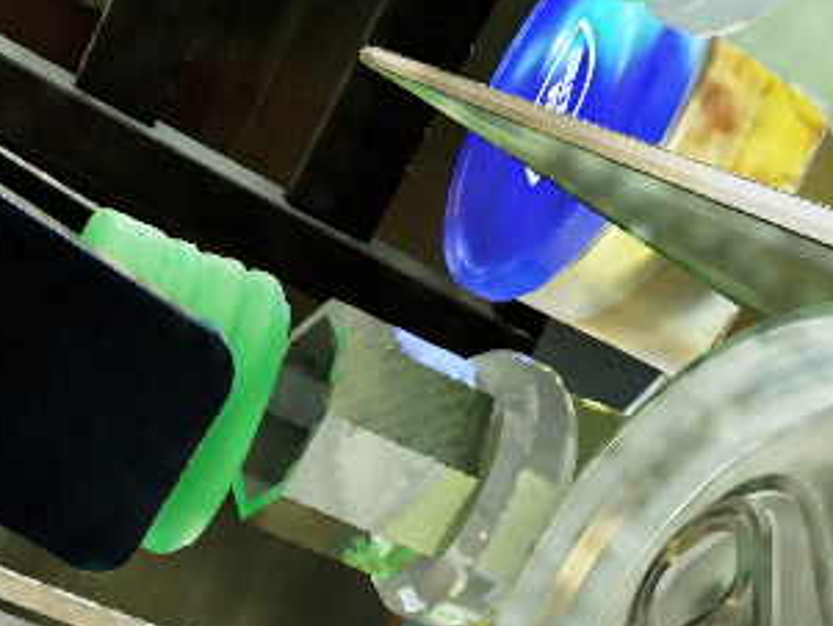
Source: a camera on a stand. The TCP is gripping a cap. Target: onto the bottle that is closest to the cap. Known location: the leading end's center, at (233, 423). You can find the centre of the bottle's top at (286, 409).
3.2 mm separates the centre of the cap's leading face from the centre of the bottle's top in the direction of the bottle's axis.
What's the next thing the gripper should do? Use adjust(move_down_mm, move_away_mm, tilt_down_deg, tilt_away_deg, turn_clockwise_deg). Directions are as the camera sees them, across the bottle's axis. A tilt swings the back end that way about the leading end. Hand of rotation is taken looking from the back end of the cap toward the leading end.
adjust(-3.0, -2.4, -1, -6, 0)
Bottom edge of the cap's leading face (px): (178, 557)
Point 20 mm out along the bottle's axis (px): (76, 315)
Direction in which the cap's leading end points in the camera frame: [0.91, 0.36, 0.20]
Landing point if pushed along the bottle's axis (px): (265, 437)
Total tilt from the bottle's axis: 6.3°
